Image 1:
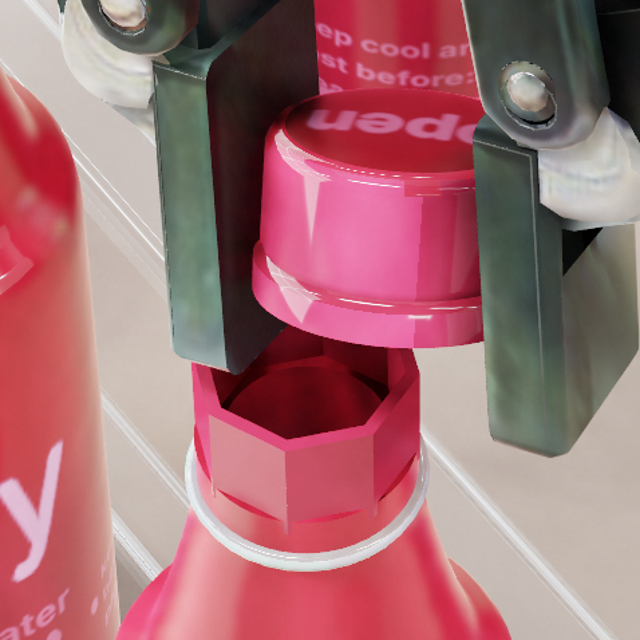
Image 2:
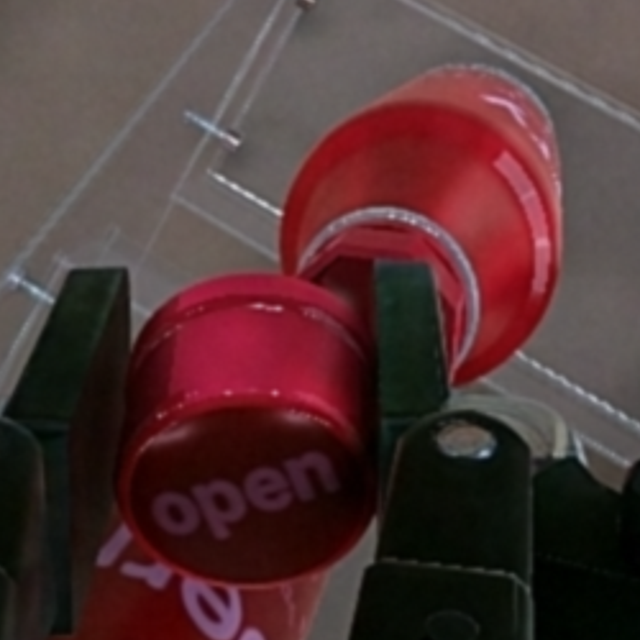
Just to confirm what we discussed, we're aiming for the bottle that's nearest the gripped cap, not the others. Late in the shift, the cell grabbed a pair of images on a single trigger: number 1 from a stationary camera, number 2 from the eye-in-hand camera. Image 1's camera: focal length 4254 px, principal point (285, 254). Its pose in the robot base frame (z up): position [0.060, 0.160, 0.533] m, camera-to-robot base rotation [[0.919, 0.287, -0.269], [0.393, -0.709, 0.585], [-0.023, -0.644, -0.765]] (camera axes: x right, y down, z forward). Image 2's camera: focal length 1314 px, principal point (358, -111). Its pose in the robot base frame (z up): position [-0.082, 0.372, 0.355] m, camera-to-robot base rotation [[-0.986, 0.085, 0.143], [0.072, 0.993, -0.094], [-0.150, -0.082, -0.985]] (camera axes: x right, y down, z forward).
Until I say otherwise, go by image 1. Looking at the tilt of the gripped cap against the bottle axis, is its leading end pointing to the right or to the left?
Left
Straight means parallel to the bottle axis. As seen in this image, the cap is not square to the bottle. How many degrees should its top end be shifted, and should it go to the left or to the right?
4 degrees, to the left
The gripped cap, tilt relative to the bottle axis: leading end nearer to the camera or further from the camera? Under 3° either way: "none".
Nearer
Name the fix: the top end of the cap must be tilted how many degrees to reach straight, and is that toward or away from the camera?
28 degrees toward the camera
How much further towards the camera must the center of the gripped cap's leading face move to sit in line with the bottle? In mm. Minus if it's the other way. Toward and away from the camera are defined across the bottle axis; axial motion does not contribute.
-4
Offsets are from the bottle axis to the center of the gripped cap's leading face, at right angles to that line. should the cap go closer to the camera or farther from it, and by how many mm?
farther from the camera, 4 mm
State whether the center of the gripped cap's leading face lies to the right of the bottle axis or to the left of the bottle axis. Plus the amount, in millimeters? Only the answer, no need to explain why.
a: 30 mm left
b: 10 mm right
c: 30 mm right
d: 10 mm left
b
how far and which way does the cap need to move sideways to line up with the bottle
10 mm left
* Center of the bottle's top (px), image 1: (304, 360)
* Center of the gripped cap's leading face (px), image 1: (397, 291)
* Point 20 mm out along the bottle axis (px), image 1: (300, 235)
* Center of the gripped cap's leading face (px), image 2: (256, 376)
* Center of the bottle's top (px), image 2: (364, 337)
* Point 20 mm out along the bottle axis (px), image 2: (338, 383)
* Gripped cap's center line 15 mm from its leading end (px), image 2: (248, 479)
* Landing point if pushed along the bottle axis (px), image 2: (284, 341)
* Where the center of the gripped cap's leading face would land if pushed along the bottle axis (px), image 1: (397, 388)
